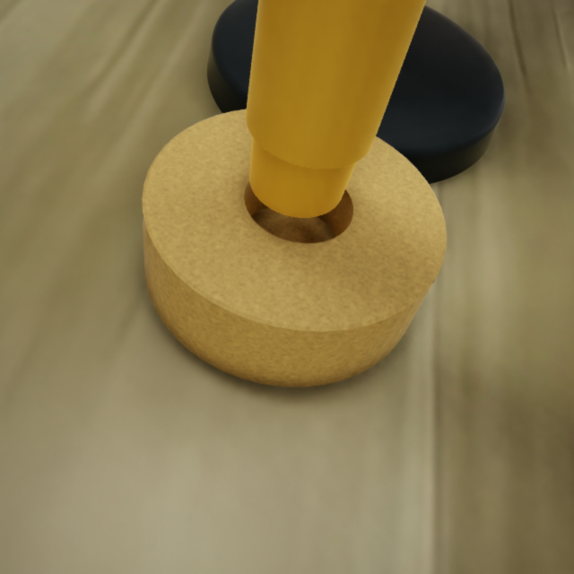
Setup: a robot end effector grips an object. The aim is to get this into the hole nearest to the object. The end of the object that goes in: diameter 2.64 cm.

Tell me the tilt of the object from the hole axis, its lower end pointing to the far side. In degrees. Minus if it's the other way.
0
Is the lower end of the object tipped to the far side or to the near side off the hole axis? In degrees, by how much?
0 degrees
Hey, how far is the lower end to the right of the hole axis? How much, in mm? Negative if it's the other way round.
-1.9
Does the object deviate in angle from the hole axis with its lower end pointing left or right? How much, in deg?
0 degrees
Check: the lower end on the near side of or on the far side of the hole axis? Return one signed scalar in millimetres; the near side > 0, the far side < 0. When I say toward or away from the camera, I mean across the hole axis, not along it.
-1.5
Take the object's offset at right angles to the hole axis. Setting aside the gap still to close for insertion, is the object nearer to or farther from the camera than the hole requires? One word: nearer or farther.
farther
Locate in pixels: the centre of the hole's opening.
(299, 201)
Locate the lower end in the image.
(296, 184)
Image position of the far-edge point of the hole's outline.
(307, 166)
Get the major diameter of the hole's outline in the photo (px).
111
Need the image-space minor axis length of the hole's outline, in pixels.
76
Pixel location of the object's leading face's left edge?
(249, 173)
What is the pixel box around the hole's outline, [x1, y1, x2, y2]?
[244, 164, 353, 243]
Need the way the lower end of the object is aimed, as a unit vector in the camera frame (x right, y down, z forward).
[-0.16, 0.61, 0.78]
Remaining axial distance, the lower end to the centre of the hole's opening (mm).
4.0 mm
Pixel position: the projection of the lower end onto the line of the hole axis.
(302, 190)
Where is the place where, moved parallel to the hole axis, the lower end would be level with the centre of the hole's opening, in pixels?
(293, 196)
